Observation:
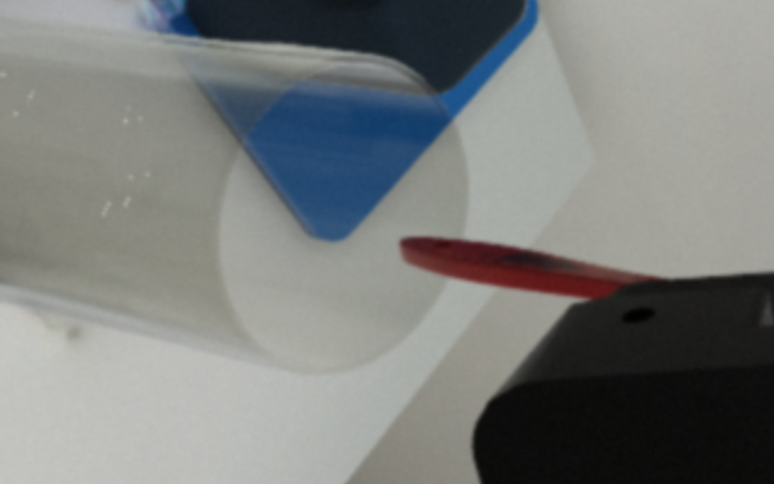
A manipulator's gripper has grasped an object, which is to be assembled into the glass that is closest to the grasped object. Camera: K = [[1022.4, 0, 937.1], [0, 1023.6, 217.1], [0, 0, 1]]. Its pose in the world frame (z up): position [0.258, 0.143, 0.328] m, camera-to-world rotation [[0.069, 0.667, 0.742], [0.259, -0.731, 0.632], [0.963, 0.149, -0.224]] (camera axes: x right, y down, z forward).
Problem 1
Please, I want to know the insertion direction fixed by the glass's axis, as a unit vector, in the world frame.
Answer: [0.00, 0.00, -1.00]

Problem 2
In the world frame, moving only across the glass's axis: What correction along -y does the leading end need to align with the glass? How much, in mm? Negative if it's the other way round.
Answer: -13

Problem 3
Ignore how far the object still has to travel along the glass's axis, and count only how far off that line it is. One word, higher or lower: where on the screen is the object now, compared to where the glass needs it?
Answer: lower

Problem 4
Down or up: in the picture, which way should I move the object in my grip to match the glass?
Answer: up

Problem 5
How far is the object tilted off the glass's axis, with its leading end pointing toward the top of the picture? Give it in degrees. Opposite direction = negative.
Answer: -0.3

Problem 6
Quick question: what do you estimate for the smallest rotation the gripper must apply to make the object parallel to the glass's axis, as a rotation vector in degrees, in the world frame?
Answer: [-8, 12, 0]

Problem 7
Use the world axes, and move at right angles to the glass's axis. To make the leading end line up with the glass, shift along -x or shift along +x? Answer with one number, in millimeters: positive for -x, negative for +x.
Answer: -10

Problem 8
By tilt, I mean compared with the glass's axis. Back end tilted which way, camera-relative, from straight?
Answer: Toward the camera.

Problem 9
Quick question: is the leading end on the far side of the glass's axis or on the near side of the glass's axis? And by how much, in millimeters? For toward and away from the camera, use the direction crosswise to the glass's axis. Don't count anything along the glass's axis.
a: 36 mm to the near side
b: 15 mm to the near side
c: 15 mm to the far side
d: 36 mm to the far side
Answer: b
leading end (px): (403, 248)
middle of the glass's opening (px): (360, 216)
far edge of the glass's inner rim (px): (460, 235)
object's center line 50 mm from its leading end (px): (554, 275)
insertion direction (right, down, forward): [-0.96, -0.15, 0.22]
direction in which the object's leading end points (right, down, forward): [-0.88, -0.10, 0.46]
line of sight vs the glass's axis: 48.0°
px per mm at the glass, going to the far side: 3.0
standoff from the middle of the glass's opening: 28 mm
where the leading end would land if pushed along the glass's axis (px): (307, 230)
